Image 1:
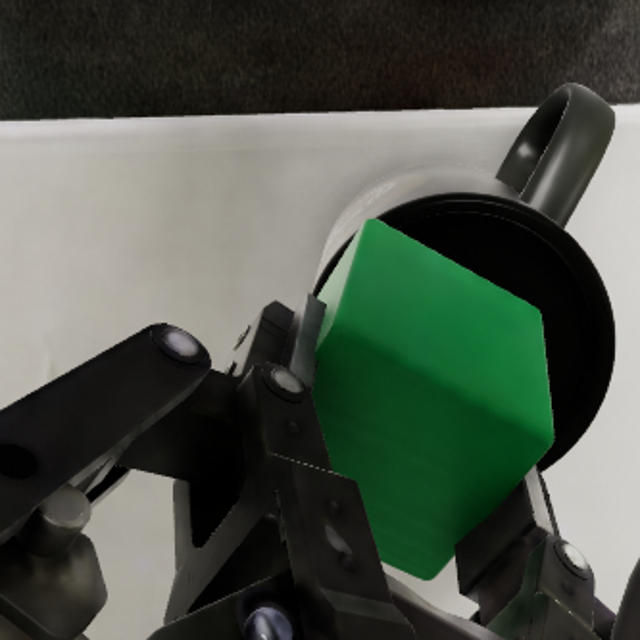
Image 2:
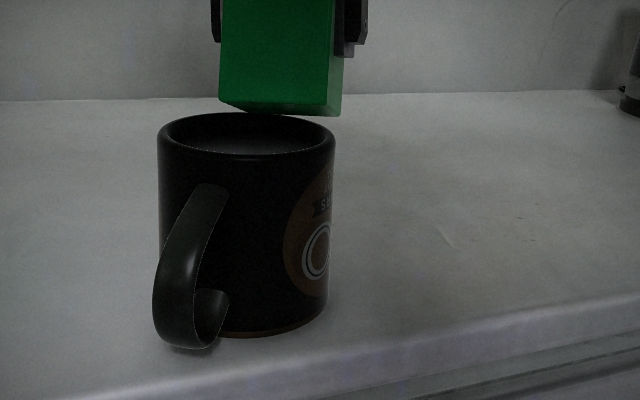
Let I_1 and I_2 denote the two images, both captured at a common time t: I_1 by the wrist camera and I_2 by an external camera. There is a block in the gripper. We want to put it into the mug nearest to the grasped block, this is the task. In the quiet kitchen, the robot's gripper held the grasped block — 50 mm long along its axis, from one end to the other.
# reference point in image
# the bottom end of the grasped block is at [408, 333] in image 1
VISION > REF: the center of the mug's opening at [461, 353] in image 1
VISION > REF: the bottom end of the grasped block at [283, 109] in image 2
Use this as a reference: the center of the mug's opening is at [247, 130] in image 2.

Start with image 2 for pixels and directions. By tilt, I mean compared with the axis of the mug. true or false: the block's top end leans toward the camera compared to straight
false
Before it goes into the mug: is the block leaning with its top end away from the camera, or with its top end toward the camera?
away
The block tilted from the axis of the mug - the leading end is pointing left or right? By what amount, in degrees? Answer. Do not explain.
2° left
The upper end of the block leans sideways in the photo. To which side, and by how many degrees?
Right, 2°
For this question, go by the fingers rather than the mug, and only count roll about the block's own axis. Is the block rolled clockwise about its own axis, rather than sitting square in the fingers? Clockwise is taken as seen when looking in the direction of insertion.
no
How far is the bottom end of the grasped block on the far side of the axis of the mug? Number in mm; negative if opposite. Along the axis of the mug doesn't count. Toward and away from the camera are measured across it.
-5
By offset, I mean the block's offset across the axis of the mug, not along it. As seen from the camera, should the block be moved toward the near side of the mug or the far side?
far
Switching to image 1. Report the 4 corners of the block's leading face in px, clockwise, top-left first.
[368, 212], [543, 309], [441, 438], [279, 357]
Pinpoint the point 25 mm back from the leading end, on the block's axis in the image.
[398, 394]
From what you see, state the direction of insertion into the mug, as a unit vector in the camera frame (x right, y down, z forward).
[-0.07, -0.18, 0.98]
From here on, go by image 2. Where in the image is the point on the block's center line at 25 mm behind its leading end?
[286, 57]
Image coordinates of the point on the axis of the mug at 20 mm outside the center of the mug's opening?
[248, 90]
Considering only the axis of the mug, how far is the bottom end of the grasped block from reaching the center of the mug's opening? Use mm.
12 mm
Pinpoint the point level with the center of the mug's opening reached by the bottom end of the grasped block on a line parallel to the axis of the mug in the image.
[282, 134]
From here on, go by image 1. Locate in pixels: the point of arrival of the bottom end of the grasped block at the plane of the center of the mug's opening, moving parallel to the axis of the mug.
[406, 321]
